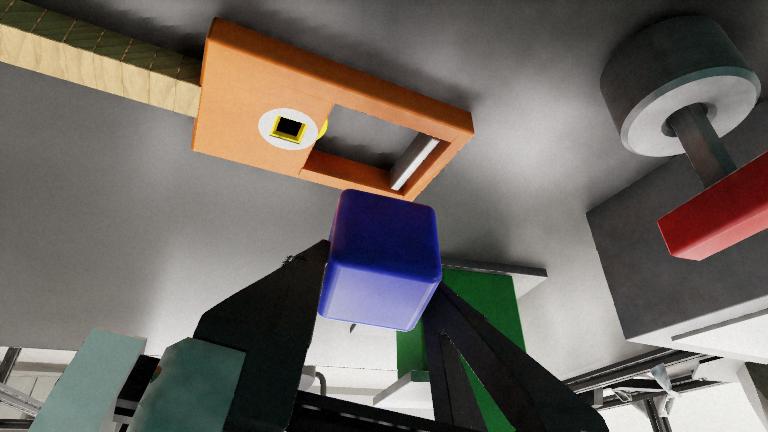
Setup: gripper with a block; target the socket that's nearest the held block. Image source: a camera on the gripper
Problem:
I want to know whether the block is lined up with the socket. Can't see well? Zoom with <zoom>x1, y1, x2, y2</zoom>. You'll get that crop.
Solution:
<zoom>180, 0, 550, 370</zoom>
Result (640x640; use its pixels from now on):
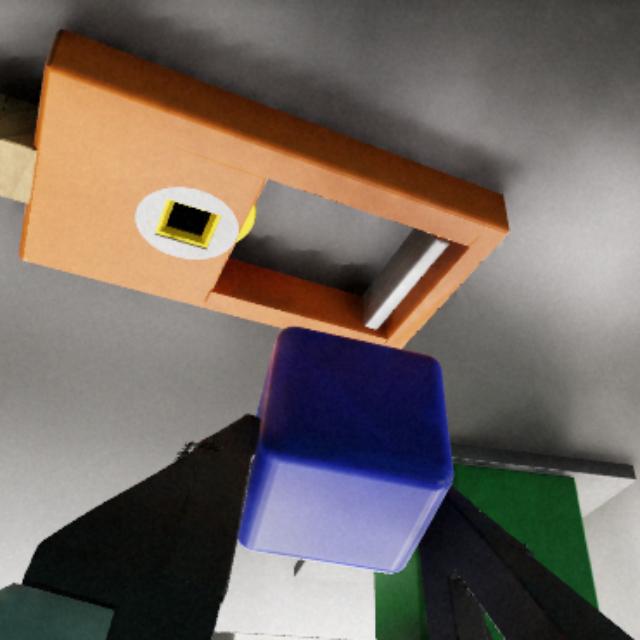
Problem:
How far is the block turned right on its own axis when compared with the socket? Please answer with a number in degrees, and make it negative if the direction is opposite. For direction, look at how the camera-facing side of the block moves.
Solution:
-10
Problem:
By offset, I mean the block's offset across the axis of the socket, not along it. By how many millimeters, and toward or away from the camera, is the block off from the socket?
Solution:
11.1 mm away from the camera.
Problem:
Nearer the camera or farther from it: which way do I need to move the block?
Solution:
Nearer the camera.
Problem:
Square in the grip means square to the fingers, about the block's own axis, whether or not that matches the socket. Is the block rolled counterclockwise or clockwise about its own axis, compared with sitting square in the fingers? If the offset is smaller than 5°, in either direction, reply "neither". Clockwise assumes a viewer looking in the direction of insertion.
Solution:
Counterclockwise
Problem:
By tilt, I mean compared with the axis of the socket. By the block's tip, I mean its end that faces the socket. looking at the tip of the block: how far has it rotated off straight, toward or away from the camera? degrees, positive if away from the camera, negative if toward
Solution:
+15°
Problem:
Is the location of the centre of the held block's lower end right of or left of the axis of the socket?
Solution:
Right
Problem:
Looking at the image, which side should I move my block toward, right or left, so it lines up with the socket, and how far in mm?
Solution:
Left, 2.3 mm
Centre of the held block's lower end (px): [344, 391]
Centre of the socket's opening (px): [335, 269]
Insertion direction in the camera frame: [-0.01, -0.84, 0.54]
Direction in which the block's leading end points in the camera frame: [0.01, -0.67, 0.74]
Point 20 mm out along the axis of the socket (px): [335, 330]
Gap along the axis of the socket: 31.1 mm
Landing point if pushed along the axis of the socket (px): [343, 296]
